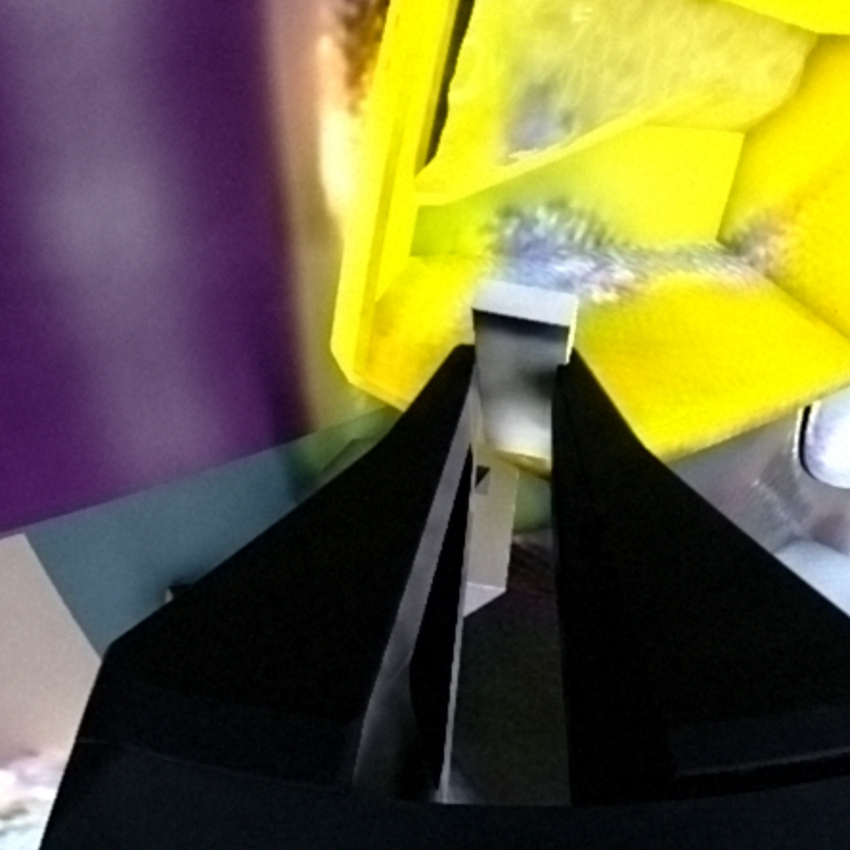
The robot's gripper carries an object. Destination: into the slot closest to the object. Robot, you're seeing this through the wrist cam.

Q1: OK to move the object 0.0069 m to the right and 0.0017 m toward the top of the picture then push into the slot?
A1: Not yet. That move goes the wrong way. Tilt the object's rear end 15° to the right and 3° toward the top of the picture, pivoting on its leading end. Twist it 5° anticlockwise, as seen from its rear end. Shift the object 0.0069 m to the left and 0.0017 m toward the top of the picture. Then slide it straight in.

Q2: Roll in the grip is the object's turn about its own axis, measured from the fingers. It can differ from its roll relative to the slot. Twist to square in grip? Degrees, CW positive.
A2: -10°

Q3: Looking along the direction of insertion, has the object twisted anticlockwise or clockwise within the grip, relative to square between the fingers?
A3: clockwise

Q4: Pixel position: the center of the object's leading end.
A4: (520, 442)

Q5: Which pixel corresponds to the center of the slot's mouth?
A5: (455, 474)

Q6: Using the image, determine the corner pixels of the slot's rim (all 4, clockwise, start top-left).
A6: (423, 452), (491, 467), (487, 496), (418, 481)

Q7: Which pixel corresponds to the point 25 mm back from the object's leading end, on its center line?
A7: (522, 392)

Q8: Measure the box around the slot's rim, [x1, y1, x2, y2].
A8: [418, 452, 491, 496]

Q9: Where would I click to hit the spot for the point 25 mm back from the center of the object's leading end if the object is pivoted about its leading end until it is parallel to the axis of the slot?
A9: (562, 388)

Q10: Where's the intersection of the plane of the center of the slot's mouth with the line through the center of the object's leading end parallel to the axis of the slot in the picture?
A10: (485, 485)

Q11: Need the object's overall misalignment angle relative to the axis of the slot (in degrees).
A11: 15
